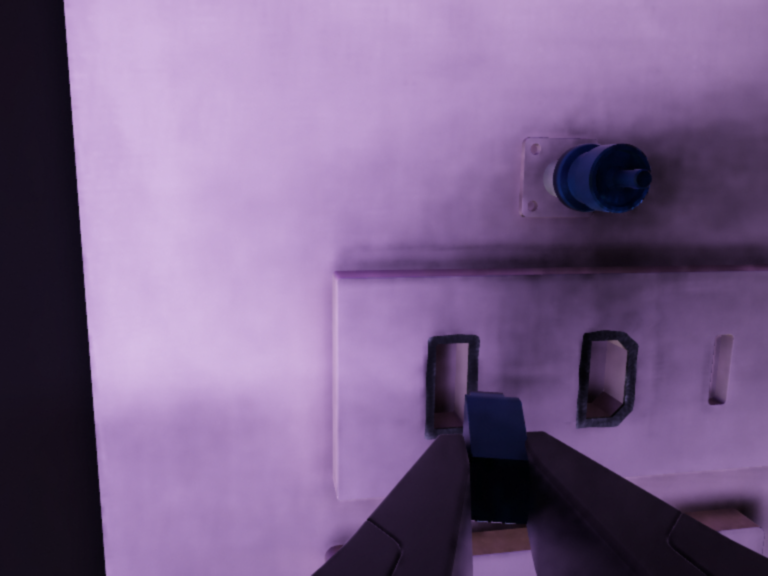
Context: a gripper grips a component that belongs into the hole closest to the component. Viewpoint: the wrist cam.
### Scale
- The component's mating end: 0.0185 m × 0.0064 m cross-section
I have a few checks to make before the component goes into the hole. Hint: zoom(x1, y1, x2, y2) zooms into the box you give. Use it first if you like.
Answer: zoom(370, 266, 680, 576)
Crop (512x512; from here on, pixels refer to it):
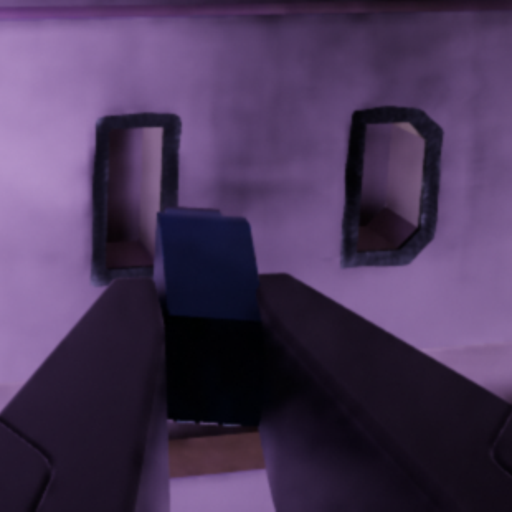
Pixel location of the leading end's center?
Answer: (186, 286)
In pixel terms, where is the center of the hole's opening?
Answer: (134, 199)
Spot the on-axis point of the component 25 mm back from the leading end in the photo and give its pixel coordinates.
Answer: (213, 368)
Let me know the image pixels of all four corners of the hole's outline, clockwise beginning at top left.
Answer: (108, 128), (165, 126), (159, 267), (104, 270)
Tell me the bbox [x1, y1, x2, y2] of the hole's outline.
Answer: [104, 126, 165, 270]
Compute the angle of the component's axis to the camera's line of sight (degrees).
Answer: 18 deg
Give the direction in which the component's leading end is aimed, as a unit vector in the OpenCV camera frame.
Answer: [0.06, -0.06, 1.00]
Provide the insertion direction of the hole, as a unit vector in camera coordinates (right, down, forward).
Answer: [-0.18, -0.18, 0.97]
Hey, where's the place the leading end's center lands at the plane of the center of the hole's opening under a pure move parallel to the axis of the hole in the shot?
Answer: (140, 229)
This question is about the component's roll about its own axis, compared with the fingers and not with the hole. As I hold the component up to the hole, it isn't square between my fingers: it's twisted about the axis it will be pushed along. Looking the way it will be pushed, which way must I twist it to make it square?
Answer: Counterclockwise
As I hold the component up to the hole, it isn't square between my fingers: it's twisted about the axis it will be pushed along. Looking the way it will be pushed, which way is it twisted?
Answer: Clockwise
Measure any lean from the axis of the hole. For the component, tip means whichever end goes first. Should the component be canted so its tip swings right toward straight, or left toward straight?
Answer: Left
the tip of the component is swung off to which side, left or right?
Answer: right
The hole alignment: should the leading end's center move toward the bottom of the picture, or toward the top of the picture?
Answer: Up
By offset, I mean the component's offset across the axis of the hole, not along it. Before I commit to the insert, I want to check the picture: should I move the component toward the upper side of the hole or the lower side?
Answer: Move it toward the upper side in the picture.
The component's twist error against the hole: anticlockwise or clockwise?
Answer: The twist error is clockwise.
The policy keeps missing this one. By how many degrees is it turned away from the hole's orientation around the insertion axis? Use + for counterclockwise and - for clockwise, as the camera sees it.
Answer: -2°
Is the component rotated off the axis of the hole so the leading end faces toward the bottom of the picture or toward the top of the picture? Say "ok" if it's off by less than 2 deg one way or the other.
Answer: Down
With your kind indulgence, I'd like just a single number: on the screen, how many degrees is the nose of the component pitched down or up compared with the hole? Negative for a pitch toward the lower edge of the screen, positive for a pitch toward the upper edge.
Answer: -7°
